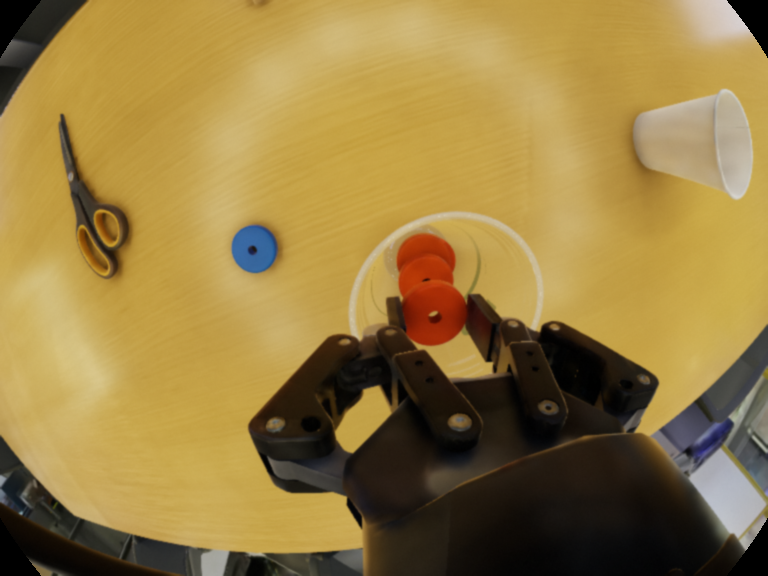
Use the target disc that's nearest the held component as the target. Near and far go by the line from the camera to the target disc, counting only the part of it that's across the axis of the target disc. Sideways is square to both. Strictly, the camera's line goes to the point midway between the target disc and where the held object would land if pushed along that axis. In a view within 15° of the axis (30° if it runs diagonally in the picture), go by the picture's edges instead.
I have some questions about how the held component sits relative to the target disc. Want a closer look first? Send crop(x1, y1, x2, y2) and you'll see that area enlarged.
crop(360, 220, 500, 360)
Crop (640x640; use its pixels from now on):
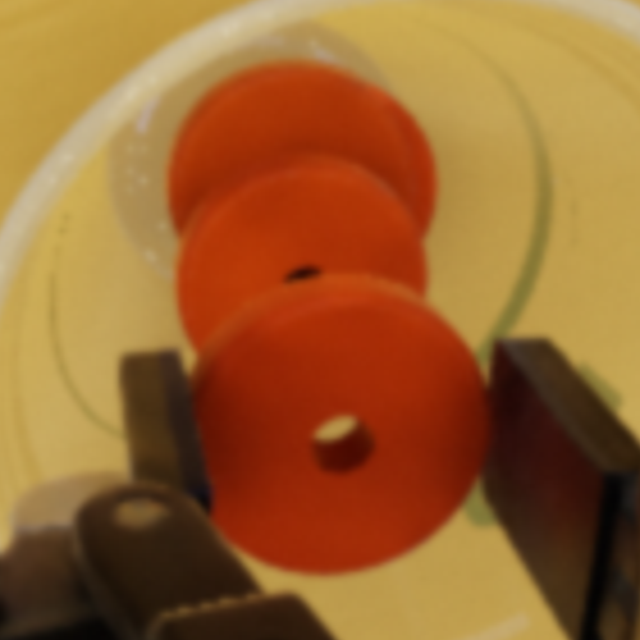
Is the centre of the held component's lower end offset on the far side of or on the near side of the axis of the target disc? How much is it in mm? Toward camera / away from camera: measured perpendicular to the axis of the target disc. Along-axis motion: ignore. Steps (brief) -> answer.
Leading end at (328, 413), target disc at (306, 291)
Gap along the axis ≈ 34.9 mm
Pushed straight on, it lands at (282, 313)
Its miss has a component of 9.0 px to the far side
Scale that way ≈ 6.25 px/mm
Offset = 9.0 / 6.25 = 1.4 mm
Final answer: Far side, 1.4 mm
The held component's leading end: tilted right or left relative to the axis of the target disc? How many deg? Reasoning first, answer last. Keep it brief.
Leading end at (328, 413)
10 mm back along its center line: (344, 449)
If it were straight, that would be at (344, 448)
The difference has a component of 0.6 px left
At about 8.42 px/mm, that's 0.6 / 8.42 = 0.1 mm
Its tail end leans asin(0.1 / 10) = 1° that way, so its leading end points right
Final answer: Right, 1°
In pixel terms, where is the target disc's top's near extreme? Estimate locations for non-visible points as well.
(252, 181)
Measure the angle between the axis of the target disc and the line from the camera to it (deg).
23°
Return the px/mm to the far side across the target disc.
6.3
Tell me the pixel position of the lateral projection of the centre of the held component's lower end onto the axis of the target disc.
(357, 387)
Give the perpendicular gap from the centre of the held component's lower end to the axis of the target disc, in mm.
4.8 mm
